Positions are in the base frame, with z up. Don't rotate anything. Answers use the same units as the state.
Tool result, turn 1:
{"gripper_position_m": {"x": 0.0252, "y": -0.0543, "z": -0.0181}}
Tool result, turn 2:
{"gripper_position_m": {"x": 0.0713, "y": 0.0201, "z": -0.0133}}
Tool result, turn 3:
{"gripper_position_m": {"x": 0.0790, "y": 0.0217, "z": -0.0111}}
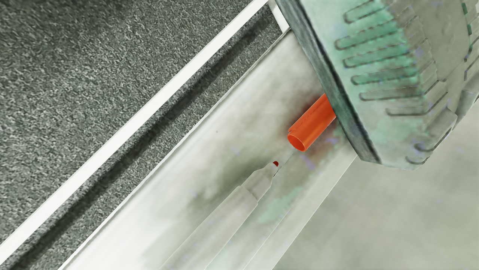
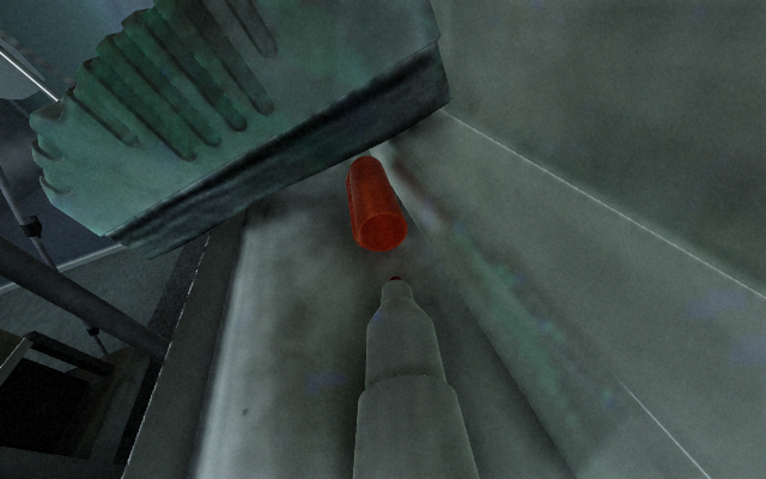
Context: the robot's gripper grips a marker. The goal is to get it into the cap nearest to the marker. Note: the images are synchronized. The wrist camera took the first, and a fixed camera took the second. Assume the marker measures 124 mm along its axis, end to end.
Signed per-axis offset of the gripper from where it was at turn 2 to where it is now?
{"x": 0.0077, "y": 0.0016, "z": 0.0022}
